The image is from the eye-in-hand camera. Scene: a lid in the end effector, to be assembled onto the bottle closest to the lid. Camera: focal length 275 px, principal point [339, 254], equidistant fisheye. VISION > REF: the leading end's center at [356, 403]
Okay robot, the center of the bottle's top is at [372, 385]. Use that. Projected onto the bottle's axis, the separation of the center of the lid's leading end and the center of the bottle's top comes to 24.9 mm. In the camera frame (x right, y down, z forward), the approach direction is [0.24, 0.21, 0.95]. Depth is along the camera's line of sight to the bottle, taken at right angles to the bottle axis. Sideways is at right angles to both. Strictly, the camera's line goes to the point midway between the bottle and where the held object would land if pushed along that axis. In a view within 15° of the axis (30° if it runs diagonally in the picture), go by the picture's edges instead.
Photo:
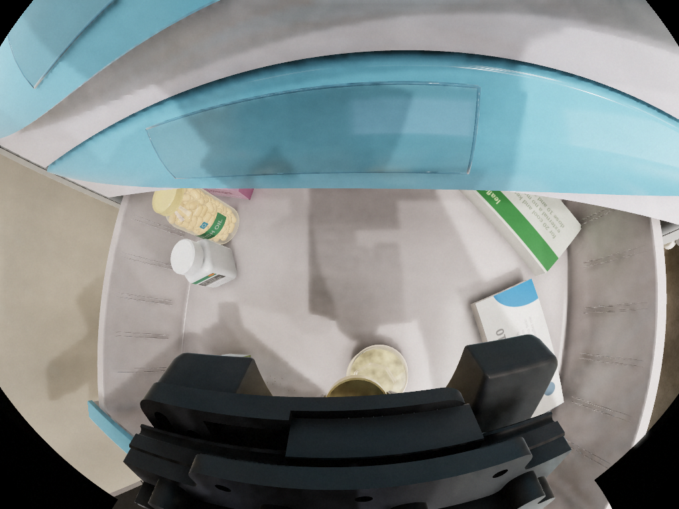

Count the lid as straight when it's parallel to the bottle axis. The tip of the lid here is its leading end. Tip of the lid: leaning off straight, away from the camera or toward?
Away

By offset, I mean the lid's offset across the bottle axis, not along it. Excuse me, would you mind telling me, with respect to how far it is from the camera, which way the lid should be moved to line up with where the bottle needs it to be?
Nearer the camera

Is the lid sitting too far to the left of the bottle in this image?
Yes

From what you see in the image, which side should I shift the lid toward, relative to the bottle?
The right

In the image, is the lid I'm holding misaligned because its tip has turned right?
No

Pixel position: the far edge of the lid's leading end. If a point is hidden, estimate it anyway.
[342, 428]

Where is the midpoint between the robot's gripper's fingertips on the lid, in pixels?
[354, 399]

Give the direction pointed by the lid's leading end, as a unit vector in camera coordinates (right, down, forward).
[0.03, 0.24, 0.97]

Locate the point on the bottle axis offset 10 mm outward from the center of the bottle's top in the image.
[370, 389]

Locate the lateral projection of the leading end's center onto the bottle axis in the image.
[367, 396]

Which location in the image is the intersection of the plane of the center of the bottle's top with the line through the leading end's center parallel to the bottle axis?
[362, 392]
